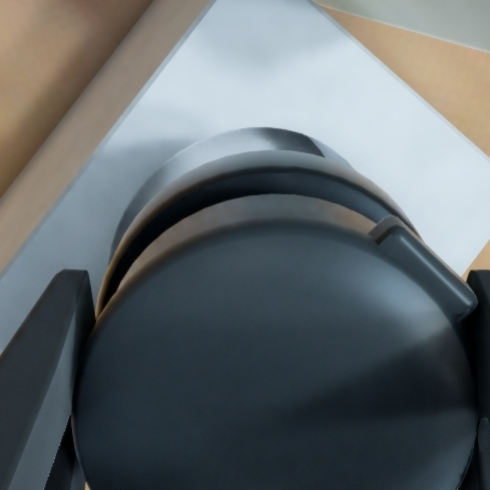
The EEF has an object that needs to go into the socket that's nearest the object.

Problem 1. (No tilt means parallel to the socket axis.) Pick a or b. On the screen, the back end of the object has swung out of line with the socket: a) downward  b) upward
b

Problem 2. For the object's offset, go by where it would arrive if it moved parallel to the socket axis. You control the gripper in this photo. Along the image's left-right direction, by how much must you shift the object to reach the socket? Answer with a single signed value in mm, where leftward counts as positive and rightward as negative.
-5 mm

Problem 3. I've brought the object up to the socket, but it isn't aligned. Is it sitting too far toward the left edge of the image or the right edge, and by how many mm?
The left edge, 5 mm

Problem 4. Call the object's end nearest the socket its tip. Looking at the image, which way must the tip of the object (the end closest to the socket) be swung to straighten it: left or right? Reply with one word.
left

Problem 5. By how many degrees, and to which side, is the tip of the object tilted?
16.5° to the right

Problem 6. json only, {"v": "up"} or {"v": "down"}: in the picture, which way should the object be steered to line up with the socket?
{"v": "down"}

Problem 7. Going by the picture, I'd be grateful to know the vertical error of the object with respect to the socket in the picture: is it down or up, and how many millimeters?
Up, 3 mm

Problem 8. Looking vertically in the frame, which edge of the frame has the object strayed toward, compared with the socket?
The top edge
